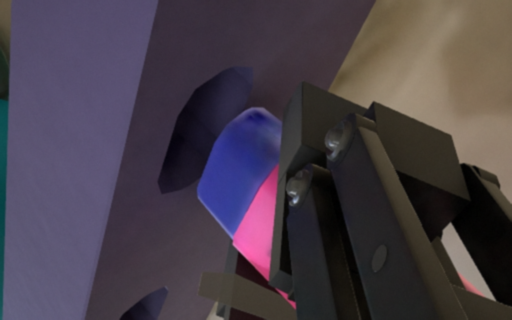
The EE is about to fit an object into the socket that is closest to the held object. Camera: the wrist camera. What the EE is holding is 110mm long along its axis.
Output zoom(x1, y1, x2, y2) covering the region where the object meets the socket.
zoom(110, 70, 330, 290)
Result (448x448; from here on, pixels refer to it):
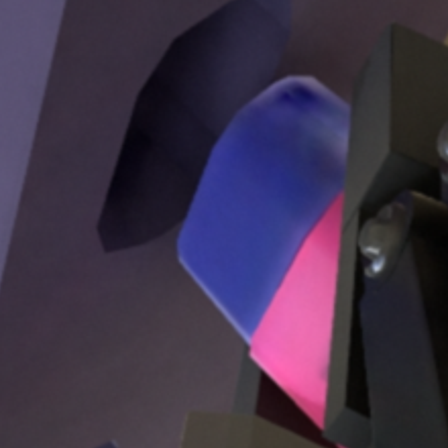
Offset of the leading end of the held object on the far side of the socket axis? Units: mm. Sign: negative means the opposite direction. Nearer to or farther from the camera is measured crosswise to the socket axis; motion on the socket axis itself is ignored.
8
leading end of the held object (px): (243, 171)
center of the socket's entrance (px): (194, 129)
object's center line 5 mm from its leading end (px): (280, 208)
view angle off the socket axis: 65.4°
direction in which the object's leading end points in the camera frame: [-0.68, -0.66, 0.32]
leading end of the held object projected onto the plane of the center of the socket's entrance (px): (223, 151)
